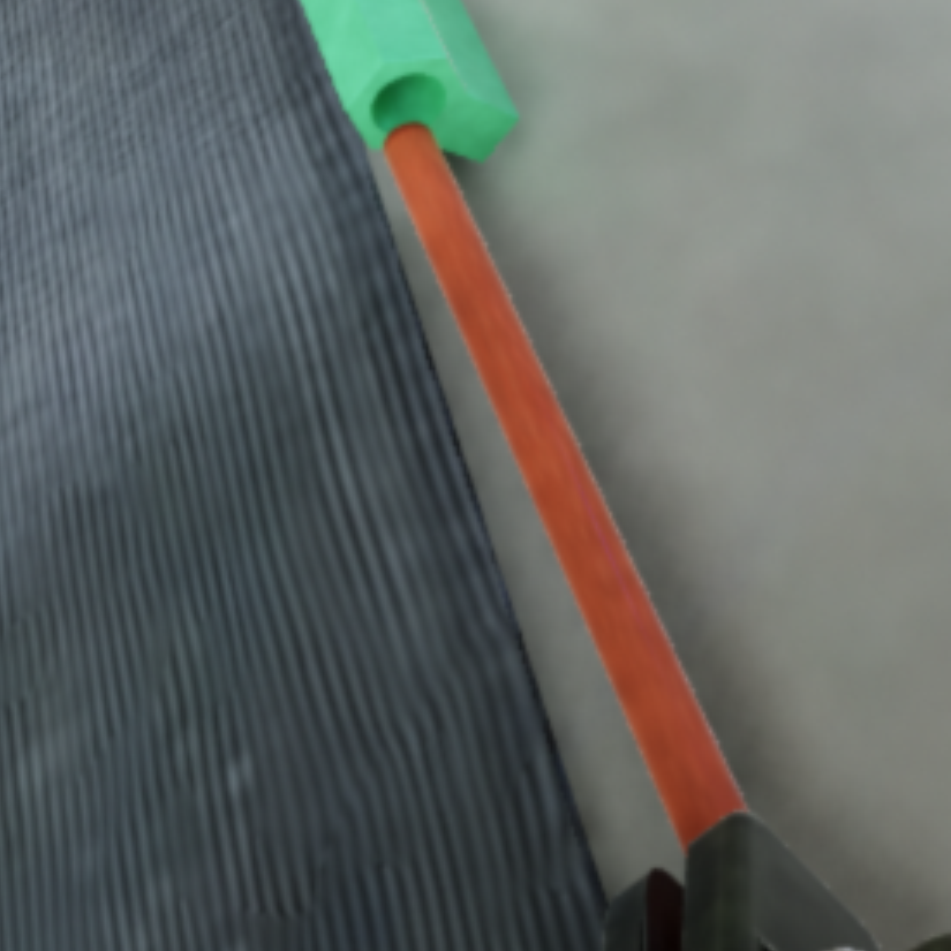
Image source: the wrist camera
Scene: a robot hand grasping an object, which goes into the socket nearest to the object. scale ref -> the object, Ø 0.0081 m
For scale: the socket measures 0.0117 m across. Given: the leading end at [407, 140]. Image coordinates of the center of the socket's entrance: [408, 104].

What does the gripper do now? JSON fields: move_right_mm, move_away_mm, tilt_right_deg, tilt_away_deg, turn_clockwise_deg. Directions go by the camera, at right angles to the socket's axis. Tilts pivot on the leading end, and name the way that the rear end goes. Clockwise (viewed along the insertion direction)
{"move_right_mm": 2.4, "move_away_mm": -5.4, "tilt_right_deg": 0, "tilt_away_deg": 0, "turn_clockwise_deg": 0}
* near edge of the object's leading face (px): [399, 123]
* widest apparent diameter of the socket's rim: 79 px
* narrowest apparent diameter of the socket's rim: 57 px
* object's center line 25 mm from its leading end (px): [458, 255]
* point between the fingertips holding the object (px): [742, 917]
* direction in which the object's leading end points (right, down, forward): [-0.30, -0.60, 0.74]
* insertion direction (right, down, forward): [-0.29, -0.60, 0.75]
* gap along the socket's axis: 1.5 mm
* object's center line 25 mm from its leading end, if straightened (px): [457, 255]
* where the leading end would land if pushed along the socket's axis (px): [404, 134]
